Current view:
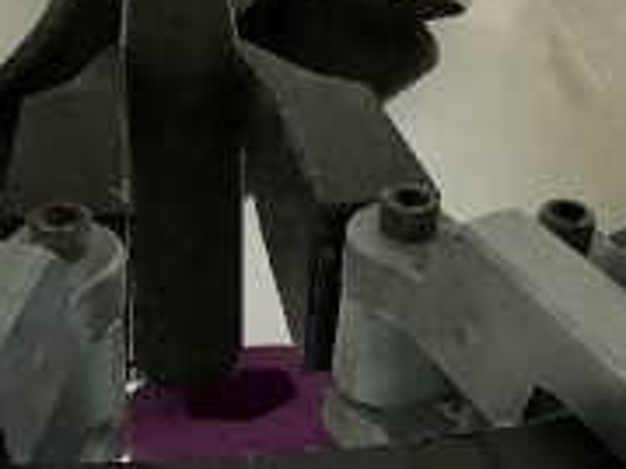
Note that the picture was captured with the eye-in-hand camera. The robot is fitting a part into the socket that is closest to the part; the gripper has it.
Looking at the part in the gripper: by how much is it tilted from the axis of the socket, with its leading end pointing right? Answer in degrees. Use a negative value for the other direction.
-7.9
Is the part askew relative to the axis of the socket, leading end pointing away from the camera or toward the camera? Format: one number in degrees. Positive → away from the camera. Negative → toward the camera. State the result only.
0.8
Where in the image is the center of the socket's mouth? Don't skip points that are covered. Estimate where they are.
(239, 393)
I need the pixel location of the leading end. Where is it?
(186, 376)
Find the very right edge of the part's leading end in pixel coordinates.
(237, 374)
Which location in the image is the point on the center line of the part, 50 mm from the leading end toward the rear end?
(179, 65)
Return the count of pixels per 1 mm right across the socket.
6.4
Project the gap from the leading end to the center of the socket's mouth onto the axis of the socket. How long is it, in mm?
3 mm
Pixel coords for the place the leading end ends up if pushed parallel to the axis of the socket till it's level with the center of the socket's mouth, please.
(188, 392)
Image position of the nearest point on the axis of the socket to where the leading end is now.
(236, 377)
